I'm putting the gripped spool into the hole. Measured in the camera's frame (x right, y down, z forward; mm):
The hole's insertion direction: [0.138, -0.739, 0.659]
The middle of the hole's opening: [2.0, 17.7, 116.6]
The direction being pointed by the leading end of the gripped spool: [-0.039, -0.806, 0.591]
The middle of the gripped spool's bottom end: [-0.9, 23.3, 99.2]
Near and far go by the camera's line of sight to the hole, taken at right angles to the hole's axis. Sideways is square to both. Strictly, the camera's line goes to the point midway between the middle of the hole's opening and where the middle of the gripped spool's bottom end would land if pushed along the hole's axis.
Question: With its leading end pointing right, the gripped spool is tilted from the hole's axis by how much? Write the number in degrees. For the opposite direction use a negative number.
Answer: -10
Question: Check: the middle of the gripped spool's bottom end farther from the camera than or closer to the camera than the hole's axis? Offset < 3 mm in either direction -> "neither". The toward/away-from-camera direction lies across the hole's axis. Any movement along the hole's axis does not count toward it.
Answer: closer
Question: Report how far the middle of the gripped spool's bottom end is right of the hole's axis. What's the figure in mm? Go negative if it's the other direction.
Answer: -1.4
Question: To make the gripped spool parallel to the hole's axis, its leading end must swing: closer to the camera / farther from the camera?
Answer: farther
